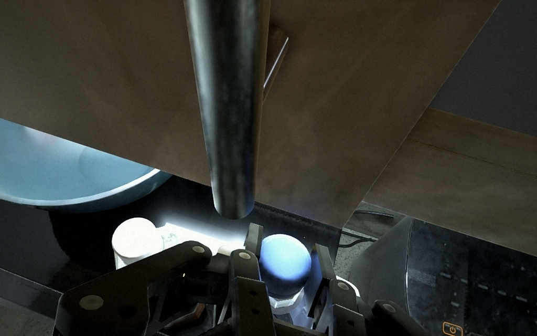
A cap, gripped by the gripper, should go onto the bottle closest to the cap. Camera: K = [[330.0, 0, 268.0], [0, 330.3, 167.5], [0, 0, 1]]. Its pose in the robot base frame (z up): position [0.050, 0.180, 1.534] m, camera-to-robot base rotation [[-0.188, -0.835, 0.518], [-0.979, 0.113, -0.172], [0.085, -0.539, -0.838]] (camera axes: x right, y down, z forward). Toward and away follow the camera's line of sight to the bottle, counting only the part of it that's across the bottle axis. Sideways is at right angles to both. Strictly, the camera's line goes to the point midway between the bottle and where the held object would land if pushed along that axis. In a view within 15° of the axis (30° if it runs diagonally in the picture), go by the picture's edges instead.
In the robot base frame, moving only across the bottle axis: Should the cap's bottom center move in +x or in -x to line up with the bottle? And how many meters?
0.002 m -x
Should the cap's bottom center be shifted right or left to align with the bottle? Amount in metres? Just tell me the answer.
0.004 m right
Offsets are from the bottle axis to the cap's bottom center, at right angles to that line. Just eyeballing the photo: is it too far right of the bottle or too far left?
It's too far left.
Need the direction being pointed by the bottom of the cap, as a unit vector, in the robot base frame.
[-0.20, 0.19, -0.96]
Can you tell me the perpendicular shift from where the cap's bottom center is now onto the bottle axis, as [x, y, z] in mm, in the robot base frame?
[-2.3, -2.8, 0.0]
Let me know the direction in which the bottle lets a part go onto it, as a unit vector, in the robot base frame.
[0.00, 0.00, -1.00]
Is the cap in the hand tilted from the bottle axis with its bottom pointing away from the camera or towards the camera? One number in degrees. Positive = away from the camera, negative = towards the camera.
-15.9
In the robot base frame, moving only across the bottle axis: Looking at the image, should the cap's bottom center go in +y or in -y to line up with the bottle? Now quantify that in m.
0.003 m -y
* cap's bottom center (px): (278, 270)
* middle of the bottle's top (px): (281, 279)
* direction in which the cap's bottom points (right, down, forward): [-0.23, 0.71, 0.67]
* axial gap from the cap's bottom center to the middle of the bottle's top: 0.012 m
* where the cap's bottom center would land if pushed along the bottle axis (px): (275, 276)
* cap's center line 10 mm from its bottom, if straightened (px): (280, 265)
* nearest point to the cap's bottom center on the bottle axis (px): (284, 273)
